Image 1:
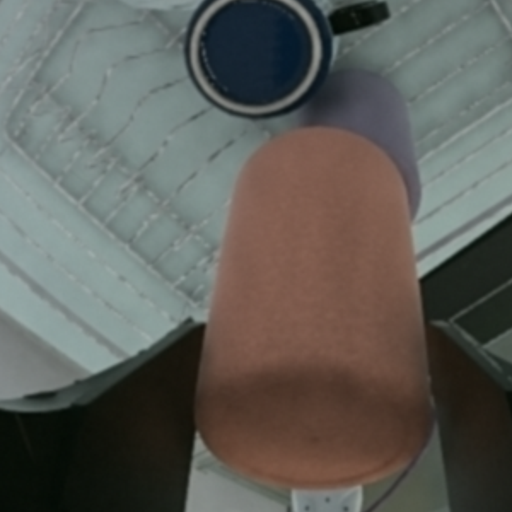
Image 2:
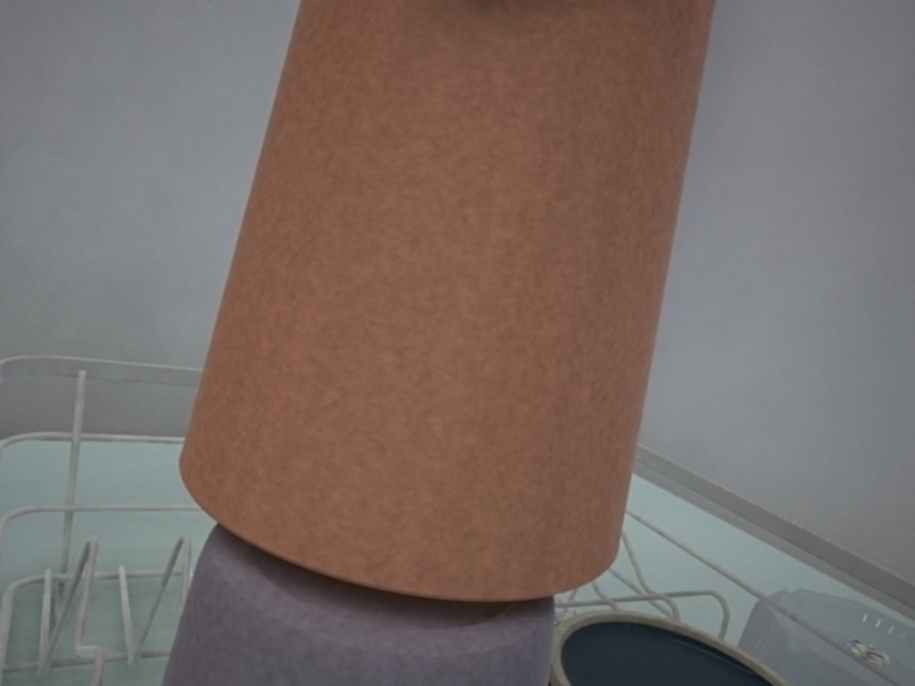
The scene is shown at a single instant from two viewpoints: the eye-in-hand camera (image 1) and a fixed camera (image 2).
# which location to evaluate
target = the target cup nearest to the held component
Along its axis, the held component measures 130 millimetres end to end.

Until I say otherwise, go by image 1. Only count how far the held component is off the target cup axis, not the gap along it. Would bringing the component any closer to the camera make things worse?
No

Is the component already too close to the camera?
No

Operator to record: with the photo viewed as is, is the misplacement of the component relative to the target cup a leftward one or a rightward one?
Leftward
